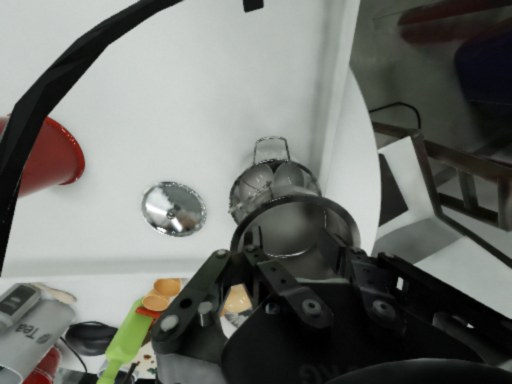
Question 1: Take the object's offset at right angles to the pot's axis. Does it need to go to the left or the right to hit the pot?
left
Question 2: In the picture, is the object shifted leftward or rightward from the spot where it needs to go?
It's shifted rightward.
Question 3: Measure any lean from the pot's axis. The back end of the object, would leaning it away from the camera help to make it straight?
Yes
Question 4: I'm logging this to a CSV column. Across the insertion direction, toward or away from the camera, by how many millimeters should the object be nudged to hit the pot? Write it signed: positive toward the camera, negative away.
16
